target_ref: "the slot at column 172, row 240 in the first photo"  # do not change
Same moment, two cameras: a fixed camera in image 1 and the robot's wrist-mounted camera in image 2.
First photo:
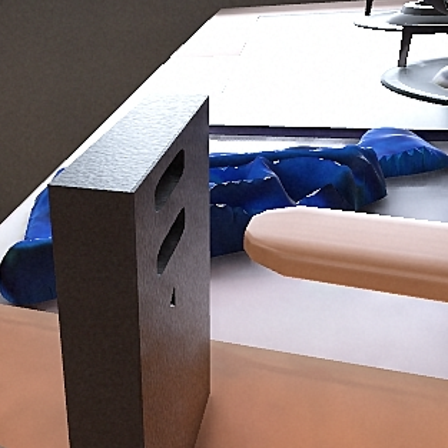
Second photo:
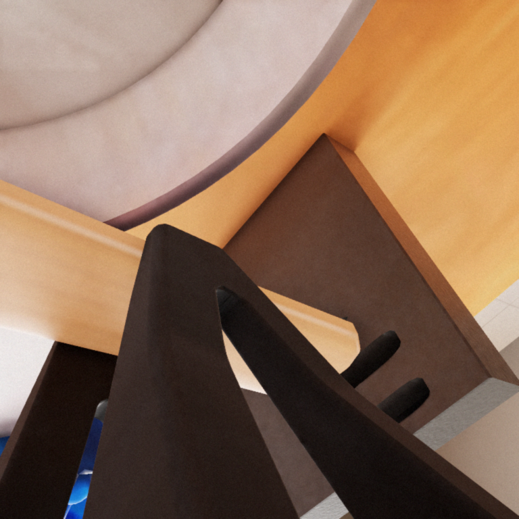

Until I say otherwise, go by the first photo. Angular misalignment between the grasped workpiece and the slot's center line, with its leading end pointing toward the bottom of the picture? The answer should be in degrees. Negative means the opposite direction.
0.2
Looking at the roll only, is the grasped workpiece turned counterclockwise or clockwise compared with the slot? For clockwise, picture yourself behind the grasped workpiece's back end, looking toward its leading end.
Clockwise
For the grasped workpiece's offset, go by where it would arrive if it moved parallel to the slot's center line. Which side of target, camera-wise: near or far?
Near.
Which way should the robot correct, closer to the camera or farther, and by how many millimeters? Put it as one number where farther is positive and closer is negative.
+4 mm
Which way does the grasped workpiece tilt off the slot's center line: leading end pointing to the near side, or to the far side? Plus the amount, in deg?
Far side, 3.8°
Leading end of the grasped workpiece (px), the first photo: [248, 232]
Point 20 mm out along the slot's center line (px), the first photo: [272, 252]
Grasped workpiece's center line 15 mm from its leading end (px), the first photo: [334, 242]
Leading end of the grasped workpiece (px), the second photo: [335, 367]
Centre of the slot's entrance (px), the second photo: [361, 367]
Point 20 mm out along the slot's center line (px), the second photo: [308, 353]
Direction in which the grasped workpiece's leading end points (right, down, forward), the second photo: [0.68, 0.30, 0.67]
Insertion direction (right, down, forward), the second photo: [0.73, 0.28, 0.62]
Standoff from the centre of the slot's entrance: 16 mm
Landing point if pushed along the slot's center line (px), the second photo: [375, 378]
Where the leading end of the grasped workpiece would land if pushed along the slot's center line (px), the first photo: [169, 223]
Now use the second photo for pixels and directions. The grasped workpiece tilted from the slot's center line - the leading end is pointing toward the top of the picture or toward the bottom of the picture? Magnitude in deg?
Down, 1.1°
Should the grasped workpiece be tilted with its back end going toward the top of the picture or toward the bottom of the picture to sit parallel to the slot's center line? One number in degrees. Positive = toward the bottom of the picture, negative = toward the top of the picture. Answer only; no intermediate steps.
1.1
